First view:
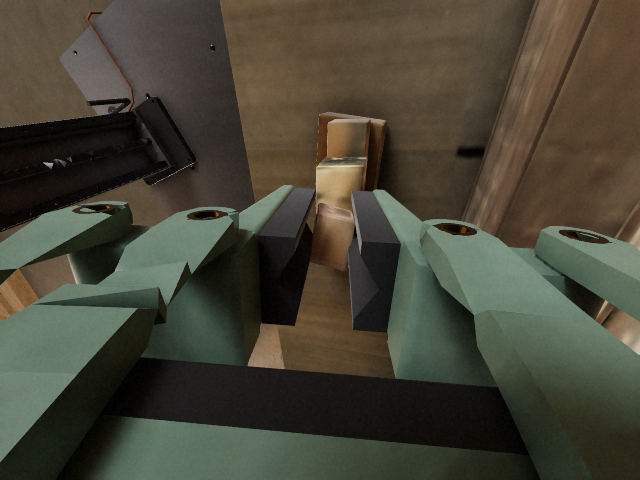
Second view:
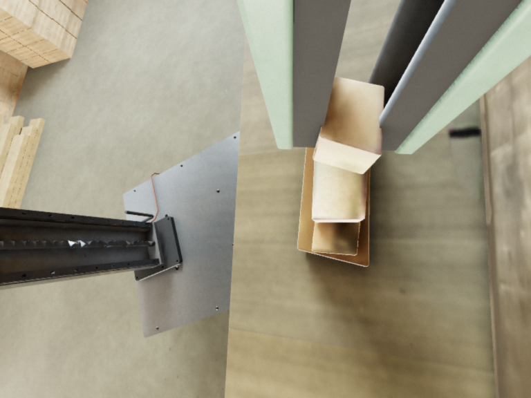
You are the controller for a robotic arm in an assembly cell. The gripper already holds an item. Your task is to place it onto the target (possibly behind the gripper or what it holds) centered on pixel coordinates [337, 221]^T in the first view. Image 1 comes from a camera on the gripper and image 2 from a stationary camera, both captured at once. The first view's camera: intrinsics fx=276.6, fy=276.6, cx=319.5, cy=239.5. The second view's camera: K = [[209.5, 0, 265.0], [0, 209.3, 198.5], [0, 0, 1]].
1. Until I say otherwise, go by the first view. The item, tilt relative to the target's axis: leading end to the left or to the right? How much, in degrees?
7° left
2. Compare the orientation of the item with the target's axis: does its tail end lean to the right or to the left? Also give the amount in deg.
7° right
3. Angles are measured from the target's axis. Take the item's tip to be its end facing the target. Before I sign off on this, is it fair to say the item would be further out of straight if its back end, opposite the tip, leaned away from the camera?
No
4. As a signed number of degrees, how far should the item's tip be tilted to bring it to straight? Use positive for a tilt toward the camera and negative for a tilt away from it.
+10°
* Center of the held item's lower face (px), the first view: [332, 230]
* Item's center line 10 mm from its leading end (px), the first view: [331, 241]
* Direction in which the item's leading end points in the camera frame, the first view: [0.07, -0.40, 0.92]
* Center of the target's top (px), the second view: [341, 151]
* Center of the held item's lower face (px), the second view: [342, 139]
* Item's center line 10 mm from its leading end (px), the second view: [351, 117]
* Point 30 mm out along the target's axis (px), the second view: [346, 93]
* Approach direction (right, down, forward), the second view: [0.31, 0.19, 0.93]
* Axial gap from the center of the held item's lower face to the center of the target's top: 8.7 mm
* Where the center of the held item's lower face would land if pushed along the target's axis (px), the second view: [341, 151]
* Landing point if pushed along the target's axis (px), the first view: [337, 221]
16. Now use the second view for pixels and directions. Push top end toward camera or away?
toward
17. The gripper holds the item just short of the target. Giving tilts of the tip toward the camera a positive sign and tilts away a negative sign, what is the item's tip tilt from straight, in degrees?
+8°
